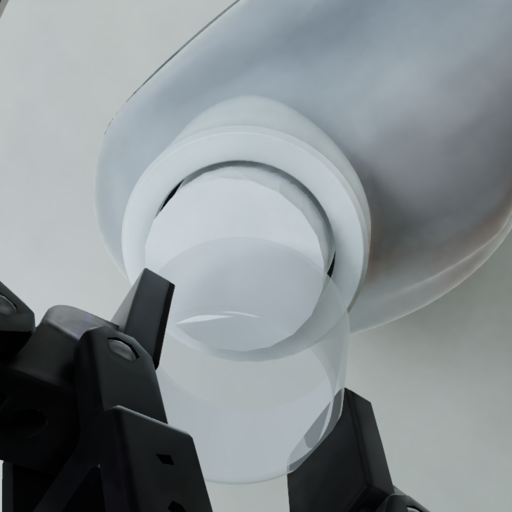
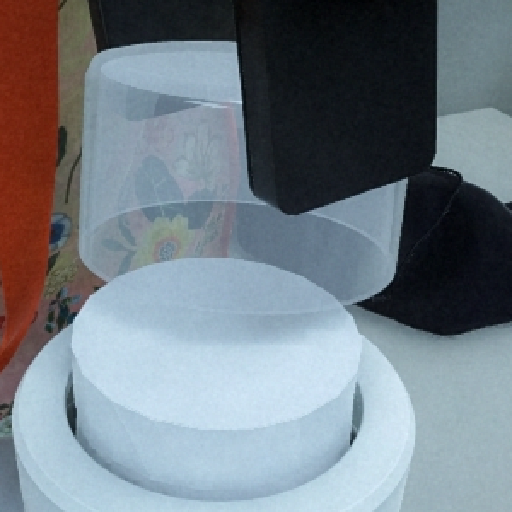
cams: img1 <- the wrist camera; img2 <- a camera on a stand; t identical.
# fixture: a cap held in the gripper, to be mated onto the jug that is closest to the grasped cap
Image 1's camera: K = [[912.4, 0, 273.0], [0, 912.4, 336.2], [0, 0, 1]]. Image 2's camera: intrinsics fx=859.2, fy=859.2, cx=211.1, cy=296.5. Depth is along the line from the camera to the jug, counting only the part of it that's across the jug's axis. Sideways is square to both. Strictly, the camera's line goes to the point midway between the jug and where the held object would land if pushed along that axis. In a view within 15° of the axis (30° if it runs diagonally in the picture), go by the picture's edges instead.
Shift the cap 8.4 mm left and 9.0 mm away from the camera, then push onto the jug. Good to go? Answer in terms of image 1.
No. That move goes the wrong way. Swing the cap's back end 8 deg left and 7 deg toward the camera, pivoting on its leading end. Shift the cap 8.4 mm left and 9.0 mm toward the camera. Then slide it straight on.

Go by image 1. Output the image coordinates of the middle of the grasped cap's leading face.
(244, 329)

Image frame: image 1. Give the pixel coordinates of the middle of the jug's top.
(233, 268)

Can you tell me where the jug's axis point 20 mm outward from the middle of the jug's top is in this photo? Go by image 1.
(213, 301)

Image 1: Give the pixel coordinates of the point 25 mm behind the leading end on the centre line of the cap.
(229, 399)

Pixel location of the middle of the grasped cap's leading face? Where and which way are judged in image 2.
(236, 250)

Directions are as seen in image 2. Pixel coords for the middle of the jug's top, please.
(216, 330)

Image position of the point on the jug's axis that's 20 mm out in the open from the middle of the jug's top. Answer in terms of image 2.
(223, 201)

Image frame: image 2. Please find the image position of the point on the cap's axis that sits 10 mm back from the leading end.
(242, 183)

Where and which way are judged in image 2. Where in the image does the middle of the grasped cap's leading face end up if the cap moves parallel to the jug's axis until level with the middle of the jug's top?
(234, 283)

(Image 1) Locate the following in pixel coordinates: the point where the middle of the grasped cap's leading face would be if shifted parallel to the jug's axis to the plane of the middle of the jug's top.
(249, 319)
